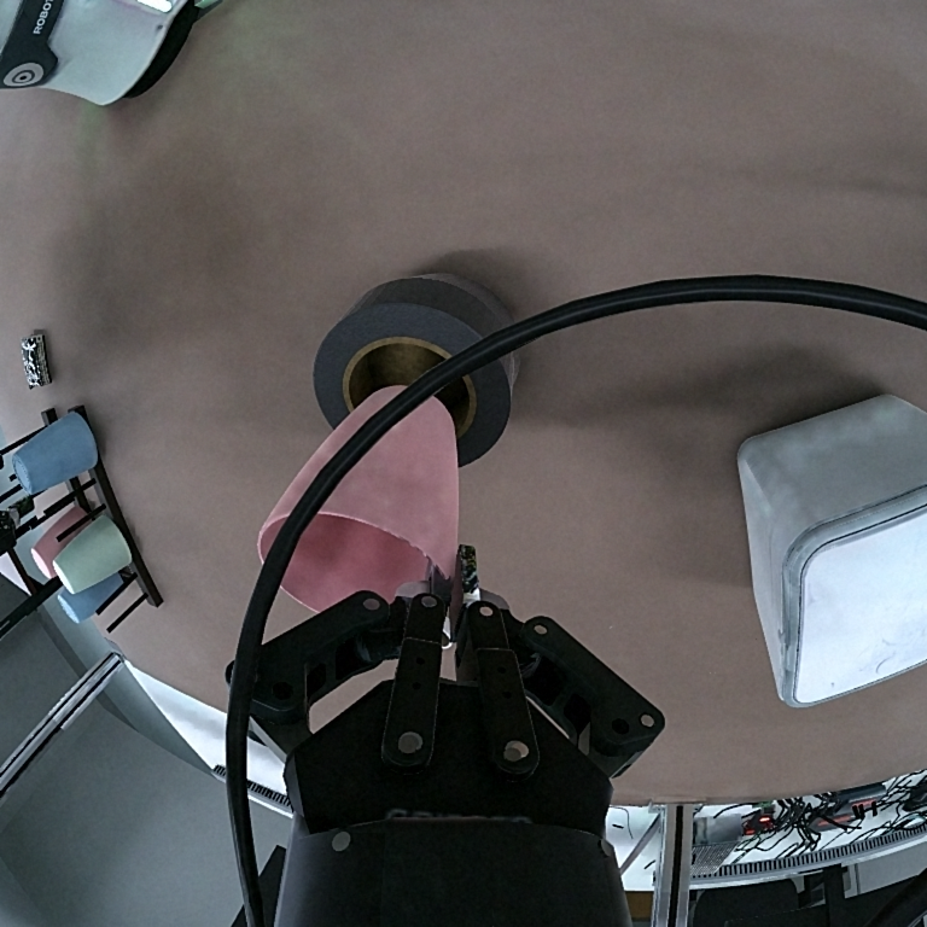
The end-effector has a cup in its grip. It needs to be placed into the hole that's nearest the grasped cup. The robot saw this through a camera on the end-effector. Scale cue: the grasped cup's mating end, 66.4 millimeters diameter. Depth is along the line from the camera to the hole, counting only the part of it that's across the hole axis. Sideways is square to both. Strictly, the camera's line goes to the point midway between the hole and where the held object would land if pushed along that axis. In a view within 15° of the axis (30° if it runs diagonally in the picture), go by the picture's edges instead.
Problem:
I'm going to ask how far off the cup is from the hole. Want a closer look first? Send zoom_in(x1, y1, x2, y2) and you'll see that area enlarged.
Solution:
zoom_in(220, 240, 560, 580)
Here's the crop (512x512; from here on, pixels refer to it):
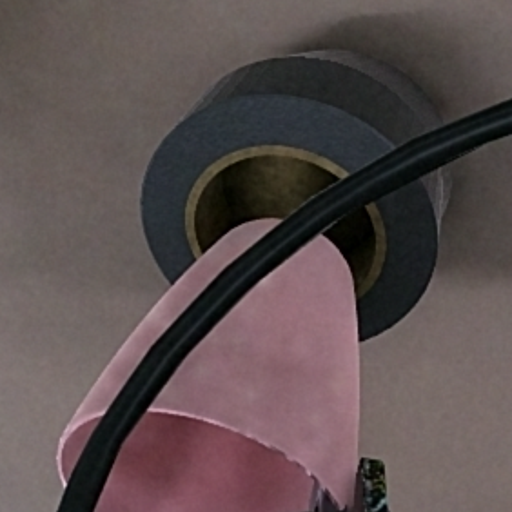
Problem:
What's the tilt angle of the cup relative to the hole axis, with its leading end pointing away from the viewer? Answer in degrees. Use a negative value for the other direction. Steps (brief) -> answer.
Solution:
If it were straight, the cup would be seen about 40° from end-on
It's seen about 39° from end-on
Its tail end leans 40 - 39 = 1° toward the viewer, so its leading end points away from the viewer
So: 1
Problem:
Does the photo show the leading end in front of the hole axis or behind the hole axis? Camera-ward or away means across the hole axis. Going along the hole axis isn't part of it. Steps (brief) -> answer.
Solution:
Leading end at (282, 277), hole at (282, 238)
Gap along the axis ≈ 4.0 mm
Pushed straight in, it lands at (284, 271)
Its miss has a component of 30.3 px away from the viewer
Scale that way ≈ 2.14 px/mm
Offset = 30.3 / 2.14 = 14.2 mm
So: Behind
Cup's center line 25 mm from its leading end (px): (265, 321)
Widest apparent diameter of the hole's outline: 186 px
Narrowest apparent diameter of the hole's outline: 149 px
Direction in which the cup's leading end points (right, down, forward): [0.13, -0.65, 0.75]
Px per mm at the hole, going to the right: 2.8
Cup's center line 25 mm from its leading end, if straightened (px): (265, 322)
